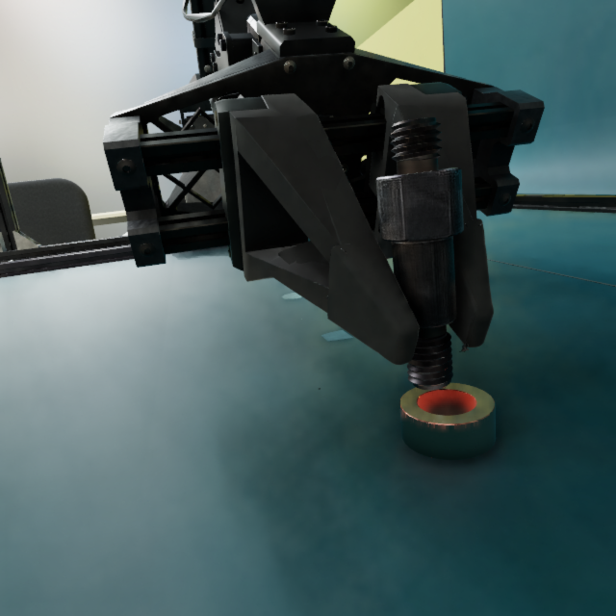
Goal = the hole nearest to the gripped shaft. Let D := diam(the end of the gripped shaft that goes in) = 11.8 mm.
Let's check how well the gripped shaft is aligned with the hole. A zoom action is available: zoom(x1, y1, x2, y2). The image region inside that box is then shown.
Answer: zoom(340, 220, 550, 430)
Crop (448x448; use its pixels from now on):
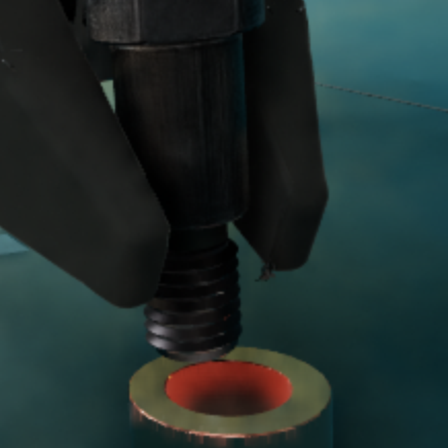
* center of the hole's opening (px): (227, 386)
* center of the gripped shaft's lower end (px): (191, 345)
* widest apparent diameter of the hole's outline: 125 px
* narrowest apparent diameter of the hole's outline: 55 px
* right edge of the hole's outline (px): (290, 387)
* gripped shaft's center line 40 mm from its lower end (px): (172, 30)
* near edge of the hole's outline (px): (229, 416)
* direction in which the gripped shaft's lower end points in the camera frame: [0.12, 0.96, 0.26]
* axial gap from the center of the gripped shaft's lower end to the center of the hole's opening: 6.0 mm
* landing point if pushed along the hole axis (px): (193, 388)
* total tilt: 1°
